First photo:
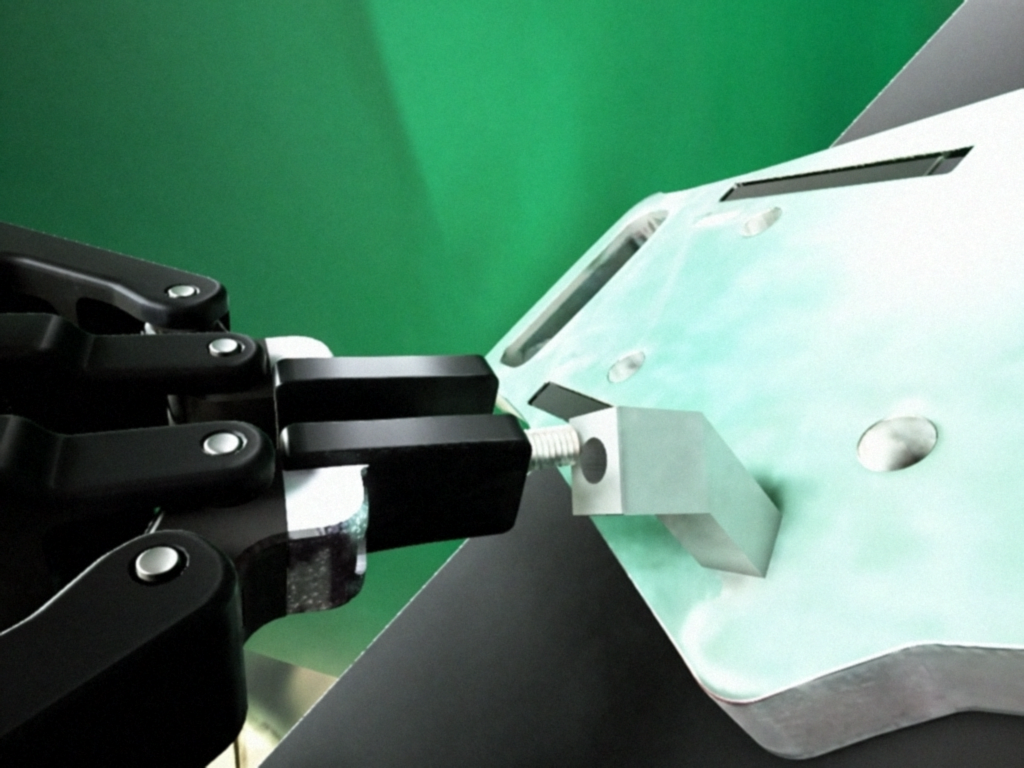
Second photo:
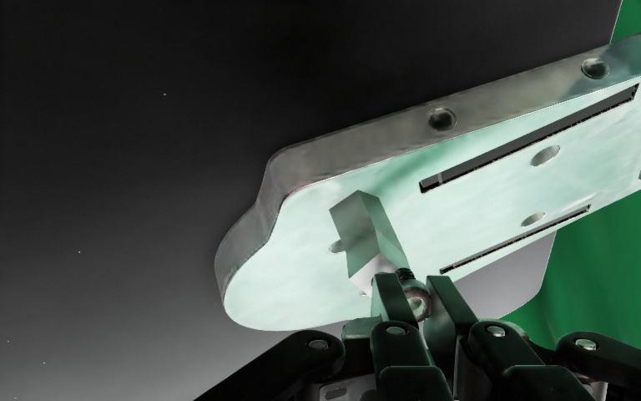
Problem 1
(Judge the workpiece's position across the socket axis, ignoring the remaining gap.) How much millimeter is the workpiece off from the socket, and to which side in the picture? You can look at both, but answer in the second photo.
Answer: 7.3 mm to the right
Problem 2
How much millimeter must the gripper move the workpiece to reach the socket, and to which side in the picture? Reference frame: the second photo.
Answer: 7.3 mm to the left
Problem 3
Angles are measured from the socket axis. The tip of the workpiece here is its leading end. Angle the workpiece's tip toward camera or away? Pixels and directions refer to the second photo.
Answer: toward
